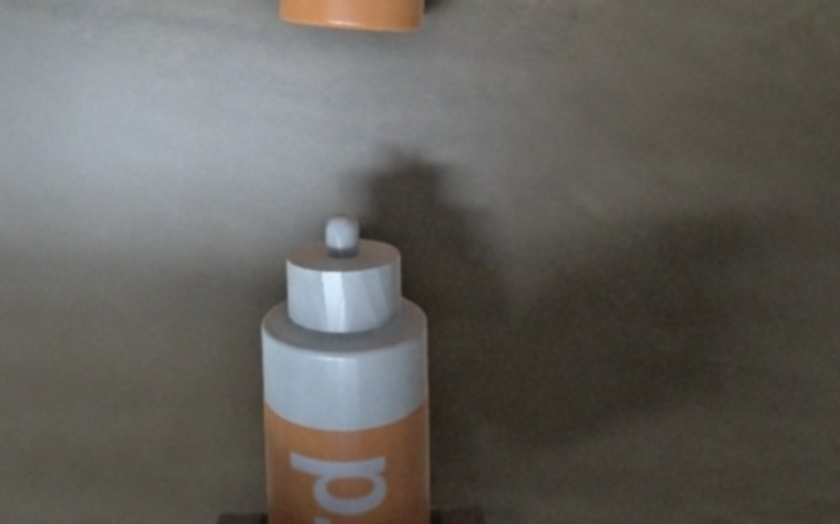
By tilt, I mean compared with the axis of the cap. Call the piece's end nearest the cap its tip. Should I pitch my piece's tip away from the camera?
No.

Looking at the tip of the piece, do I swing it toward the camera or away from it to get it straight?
Toward

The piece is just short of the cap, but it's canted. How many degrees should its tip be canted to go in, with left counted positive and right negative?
-6°

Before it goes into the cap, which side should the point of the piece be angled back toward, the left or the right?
It should be angled back toward the right.

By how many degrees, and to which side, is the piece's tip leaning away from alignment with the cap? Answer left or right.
6 degrees, left

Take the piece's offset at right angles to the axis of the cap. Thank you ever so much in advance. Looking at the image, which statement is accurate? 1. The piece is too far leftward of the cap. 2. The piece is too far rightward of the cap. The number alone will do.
2

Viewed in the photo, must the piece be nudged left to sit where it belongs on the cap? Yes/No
Yes

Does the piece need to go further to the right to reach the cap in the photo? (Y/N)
N

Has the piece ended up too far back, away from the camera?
No
